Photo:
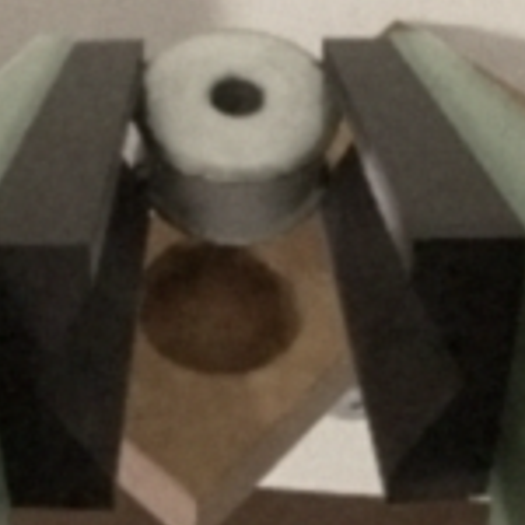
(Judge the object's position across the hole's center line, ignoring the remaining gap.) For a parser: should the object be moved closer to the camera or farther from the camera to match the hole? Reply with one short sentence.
It should be moved farther from the camera.
